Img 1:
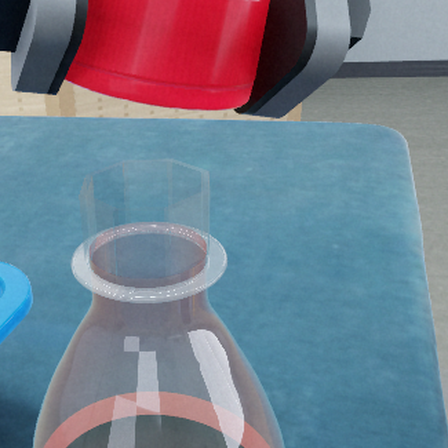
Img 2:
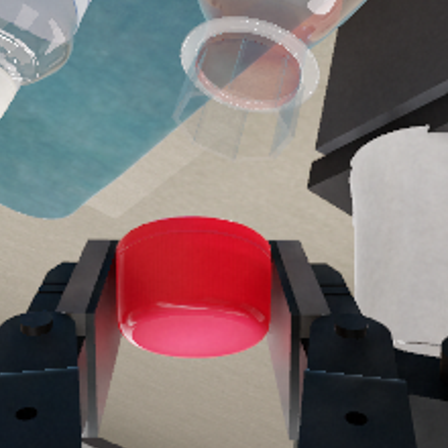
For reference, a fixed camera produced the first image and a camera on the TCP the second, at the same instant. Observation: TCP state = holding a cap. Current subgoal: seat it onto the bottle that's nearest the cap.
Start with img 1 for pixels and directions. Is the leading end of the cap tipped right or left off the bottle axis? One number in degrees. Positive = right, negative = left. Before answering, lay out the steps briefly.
Leading end at (148, 82)
10 mm back along its center line: (162, 17)
If it were straight, that would be at (146, 18)
The difference has a component of 16.3 px right
At about 6.62 px/mm, that's 16.3 / 6.62 = 2.5 mm
Its rear end leans asin(2.5 / 10) = 14° that way, so its leading end points left
So: -14

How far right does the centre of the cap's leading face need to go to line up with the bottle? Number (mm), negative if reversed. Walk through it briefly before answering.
Leading end at (148, 82), bottle at (144, 183)
Gap along the axis ≈ 23.5 mm
Pushed straight on, it lands at (152, 212)
Its miss has a component of 6.5 px right
Scale that way ≈ 5.43 px/mm
Offset = 6.5 / 5.43 = 1.2 mm
So: -1.2

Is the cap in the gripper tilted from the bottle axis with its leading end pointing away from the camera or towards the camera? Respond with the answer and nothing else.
Towards

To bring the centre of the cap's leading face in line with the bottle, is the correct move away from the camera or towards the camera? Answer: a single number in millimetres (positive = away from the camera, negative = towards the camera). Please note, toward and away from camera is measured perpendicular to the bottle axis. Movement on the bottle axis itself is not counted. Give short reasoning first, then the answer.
Img 1: leading end at (148, 82), bottle at (144, 183)
Img 2: leading end at (193, 251), bottle at (231, 127)
Let g be the gap along the axis, d the offset away from img 1's camera, and s the offset to the right in img 1
s ≈ 1.2 mm
In img 1 it looks 16.2 mm out along the axis: 0.92 g + 0.4 d = 16.2
In img 2 it looks 26.8 mm out along the axis: 0.82 g - 0.56 d + 0.08 s = 26.8
Solving: g = 23.4 mm, d = -13.4 mm
So: 13.4
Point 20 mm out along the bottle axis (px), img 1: (140, 82)
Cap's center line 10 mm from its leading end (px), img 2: (193, 297)
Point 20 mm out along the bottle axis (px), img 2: (209, 208)
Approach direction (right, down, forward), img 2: [0.27, -0.75, 0.61]
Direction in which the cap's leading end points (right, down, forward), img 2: [0.02, -0.78, 0.63]
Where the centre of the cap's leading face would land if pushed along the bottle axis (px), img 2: (219, 158)

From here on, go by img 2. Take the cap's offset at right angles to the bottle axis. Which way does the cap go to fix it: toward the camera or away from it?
Toward the camera, 13.1 mm.

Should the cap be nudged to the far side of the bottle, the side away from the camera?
No
